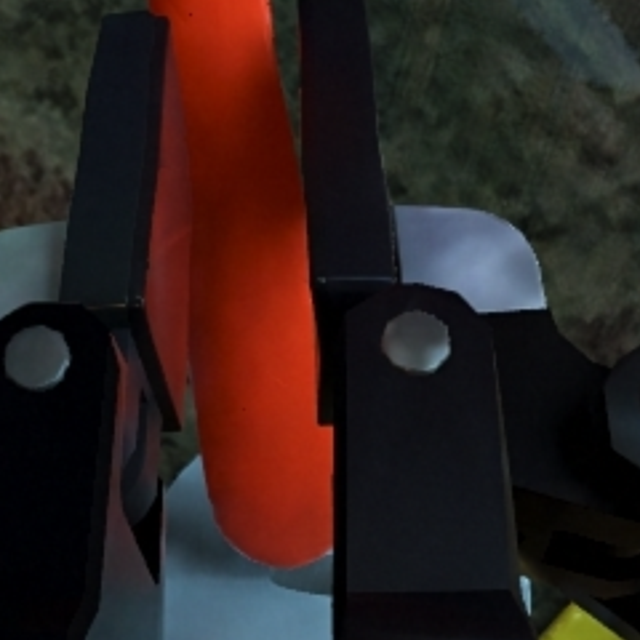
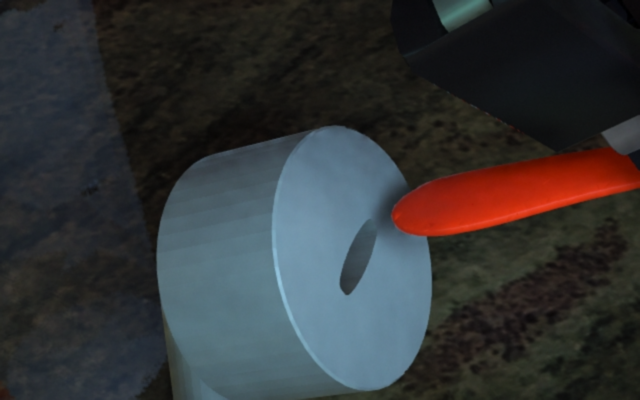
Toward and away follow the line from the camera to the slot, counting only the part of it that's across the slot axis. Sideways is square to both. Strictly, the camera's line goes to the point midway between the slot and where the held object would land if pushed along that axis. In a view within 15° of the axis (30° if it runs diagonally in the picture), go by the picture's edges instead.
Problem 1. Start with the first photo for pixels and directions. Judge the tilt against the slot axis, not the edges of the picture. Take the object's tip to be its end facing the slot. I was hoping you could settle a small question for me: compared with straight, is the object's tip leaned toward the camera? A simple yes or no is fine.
Yes
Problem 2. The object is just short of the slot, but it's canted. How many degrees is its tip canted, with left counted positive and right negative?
-16.9°
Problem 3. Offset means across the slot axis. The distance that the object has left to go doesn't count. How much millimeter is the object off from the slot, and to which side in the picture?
8 mm to the left
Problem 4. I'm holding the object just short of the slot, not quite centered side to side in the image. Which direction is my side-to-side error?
Leftward.
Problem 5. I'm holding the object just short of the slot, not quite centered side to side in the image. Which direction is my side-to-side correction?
Rightward.
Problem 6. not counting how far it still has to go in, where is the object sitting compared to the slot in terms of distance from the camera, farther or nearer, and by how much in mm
nearer, 6 mm
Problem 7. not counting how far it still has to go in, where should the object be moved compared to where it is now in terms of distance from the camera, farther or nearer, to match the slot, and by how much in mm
farther, 6 mm
